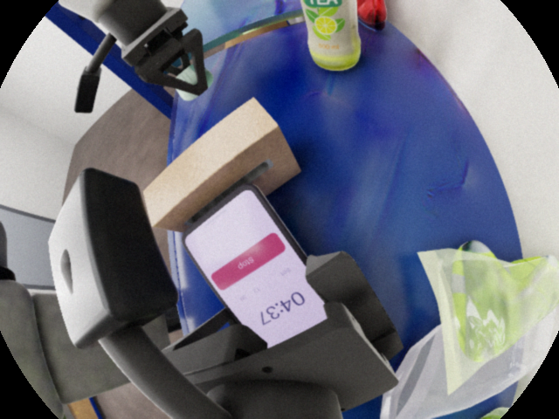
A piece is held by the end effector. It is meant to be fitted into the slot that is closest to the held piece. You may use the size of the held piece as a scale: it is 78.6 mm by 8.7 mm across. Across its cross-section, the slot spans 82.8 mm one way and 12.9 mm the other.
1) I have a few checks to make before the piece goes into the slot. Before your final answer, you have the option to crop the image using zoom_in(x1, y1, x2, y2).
zoom_in(20, 79, 360, 419)
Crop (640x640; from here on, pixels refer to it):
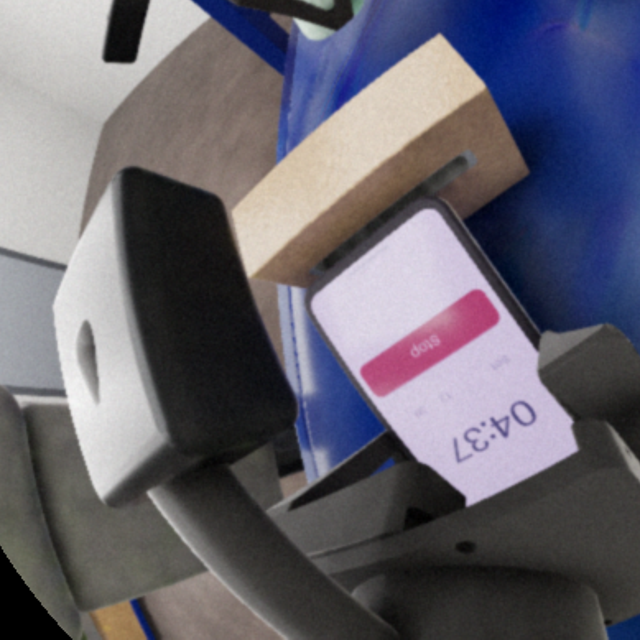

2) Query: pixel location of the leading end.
(361, 244)

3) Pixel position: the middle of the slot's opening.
(388, 217)

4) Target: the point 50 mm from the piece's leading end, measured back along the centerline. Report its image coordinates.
(429, 346)

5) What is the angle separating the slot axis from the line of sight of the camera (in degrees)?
60.0°

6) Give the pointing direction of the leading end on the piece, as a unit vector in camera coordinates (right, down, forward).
[-0.58, -0.81, 0.07]

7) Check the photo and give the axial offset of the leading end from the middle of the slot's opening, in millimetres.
6.9 mm

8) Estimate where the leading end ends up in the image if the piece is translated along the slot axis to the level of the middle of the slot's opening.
(355, 231)

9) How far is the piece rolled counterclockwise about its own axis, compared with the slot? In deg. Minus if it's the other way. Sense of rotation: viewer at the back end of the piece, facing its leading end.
0.2

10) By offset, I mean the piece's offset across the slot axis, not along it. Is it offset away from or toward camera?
Toward

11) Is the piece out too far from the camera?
No

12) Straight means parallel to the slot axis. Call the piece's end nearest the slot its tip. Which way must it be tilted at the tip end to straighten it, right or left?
right

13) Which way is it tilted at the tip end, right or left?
left

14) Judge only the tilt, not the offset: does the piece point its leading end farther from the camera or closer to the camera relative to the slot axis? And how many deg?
Closer, 13.9°

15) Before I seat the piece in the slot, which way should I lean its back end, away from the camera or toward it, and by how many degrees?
Toward the camera, by 13.9 degrees.

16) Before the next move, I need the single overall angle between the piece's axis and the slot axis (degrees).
15.4°
